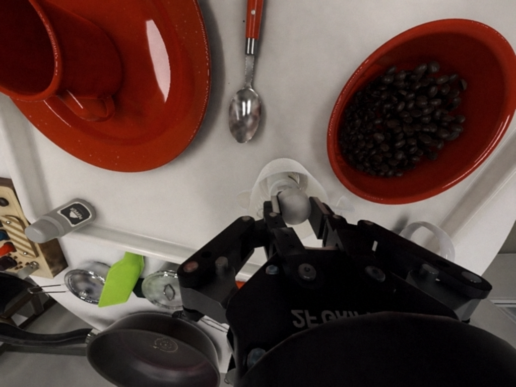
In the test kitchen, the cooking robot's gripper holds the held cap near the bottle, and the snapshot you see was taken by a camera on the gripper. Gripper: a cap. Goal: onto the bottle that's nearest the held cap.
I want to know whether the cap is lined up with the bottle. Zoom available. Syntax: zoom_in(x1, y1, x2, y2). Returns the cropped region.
zoom_in(240, 120, 340, 220)
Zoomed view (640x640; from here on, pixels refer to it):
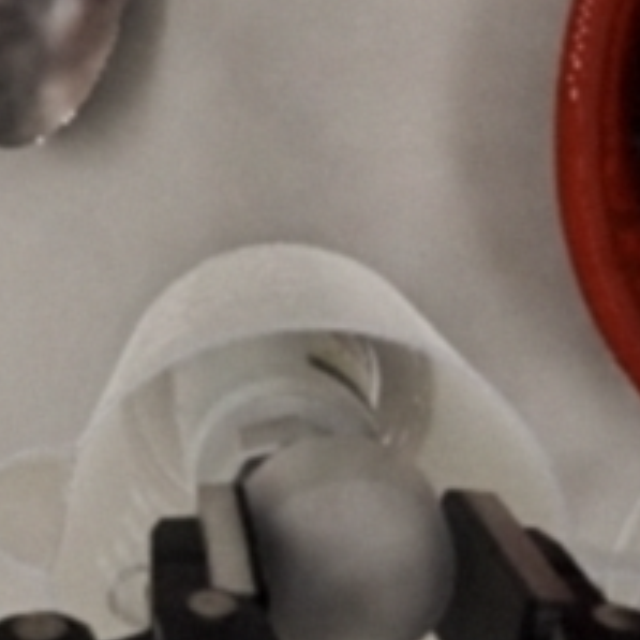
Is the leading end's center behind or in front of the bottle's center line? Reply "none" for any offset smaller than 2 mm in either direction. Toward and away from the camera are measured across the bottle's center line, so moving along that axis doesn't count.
In front
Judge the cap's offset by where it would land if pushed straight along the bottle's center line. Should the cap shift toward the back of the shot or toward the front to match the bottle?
Toward the back
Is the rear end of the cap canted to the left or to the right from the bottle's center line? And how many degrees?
Right, 4°
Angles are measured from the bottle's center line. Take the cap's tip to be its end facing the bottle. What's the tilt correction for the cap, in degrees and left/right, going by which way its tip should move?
4° right
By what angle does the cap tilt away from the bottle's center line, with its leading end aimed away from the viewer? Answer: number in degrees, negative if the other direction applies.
+3
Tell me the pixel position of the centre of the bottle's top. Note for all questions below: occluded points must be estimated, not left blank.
[288, 508]
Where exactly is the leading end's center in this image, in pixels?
[333, 539]
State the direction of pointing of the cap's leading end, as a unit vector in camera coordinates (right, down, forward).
[0.01, -0.35, 0.94]
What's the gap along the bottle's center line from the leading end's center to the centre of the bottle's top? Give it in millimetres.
28 mm
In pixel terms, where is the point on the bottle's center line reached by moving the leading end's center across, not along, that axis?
[299, 588]
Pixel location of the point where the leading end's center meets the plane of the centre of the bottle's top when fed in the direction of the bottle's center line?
[317, 463]
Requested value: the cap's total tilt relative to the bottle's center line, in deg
5°
